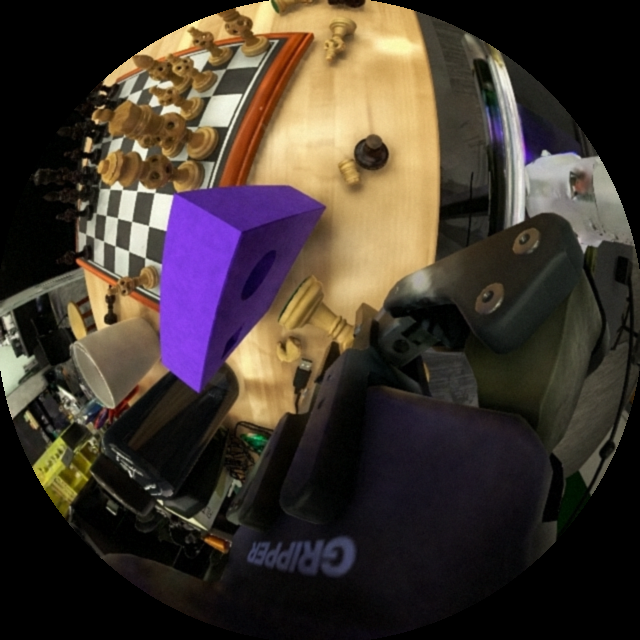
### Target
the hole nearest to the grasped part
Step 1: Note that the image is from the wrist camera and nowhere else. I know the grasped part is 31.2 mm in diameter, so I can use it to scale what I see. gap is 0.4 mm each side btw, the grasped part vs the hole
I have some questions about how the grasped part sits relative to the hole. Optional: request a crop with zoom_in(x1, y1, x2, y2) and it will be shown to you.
zoom_in(250, 180, 450, 380)
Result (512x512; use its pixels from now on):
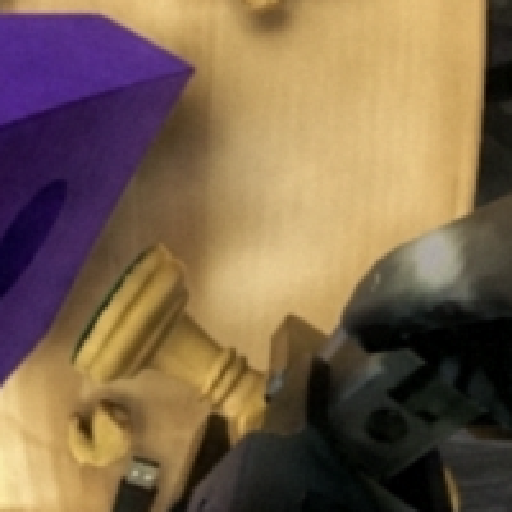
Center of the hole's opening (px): (22, 244)
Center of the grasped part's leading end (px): (114, 304)
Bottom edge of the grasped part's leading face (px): (72, 366)
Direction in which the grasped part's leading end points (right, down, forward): [-0.82, -0.57, -0.01]
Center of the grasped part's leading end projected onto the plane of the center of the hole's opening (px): (23, 244)
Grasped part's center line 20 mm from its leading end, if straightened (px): (195, 357)

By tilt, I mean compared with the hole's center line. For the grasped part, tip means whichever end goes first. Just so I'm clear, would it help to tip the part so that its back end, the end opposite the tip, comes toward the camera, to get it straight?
No

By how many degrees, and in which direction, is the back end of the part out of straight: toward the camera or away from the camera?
5°, toward the camera
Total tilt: 5 deg
